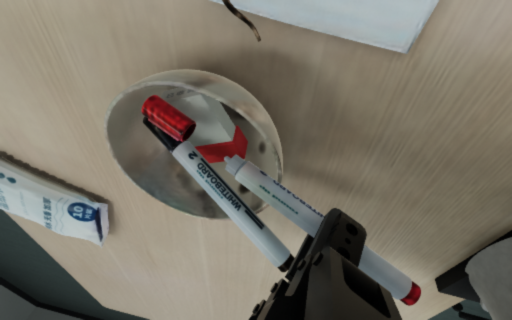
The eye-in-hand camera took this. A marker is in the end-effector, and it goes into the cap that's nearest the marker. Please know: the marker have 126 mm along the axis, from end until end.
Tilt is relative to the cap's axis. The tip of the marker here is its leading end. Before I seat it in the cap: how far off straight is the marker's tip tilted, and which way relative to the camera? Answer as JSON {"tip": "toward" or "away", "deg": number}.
{"tip": "away", "deg": 7}
